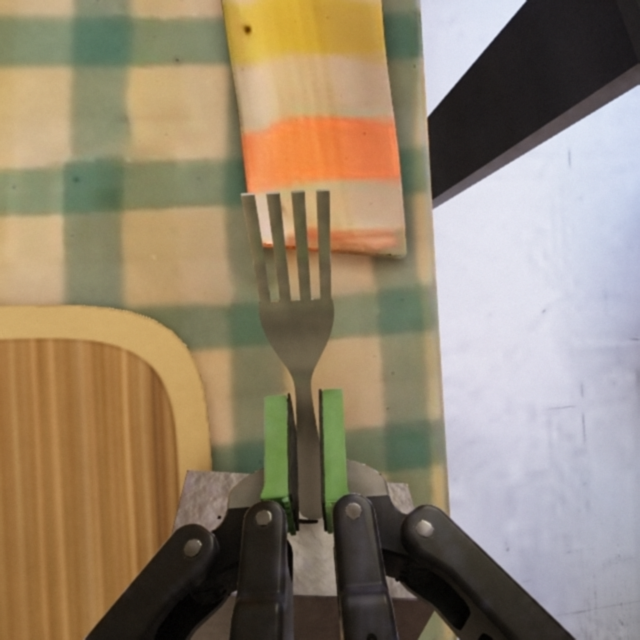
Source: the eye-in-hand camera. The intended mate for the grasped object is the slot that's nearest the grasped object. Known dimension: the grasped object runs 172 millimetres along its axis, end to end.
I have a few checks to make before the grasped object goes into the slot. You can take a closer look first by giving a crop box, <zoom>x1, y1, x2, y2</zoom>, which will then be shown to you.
<zoom>260, 440, 370, 550</zoom>
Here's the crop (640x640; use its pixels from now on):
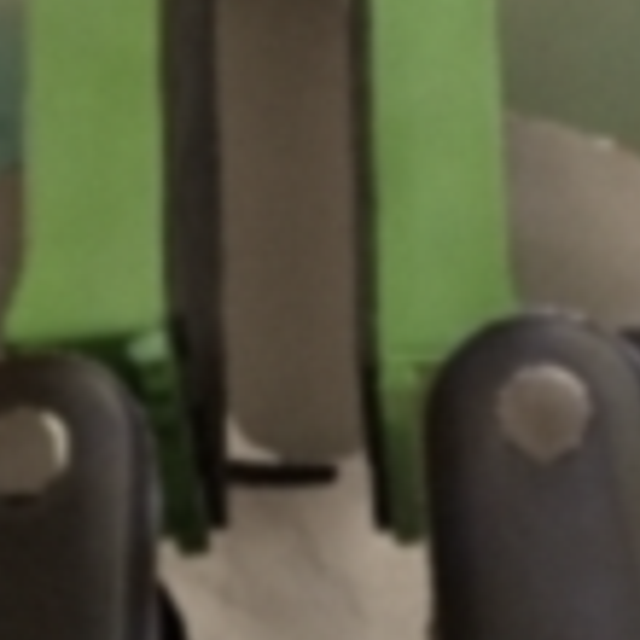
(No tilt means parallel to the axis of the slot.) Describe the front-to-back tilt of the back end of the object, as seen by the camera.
Leaning toward the camera
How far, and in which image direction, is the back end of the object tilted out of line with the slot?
9° to the left
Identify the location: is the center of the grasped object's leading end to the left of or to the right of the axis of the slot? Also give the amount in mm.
6 mm right
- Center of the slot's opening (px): (244, 473)
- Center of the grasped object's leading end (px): (321, 458)
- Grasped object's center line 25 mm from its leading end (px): (308, 314)
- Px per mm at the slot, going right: 11.7
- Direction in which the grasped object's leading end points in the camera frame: [0.03, 0.76, 0.65]
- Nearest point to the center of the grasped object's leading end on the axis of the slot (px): (250, 450)
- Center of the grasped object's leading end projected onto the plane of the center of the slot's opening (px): (315, 481)
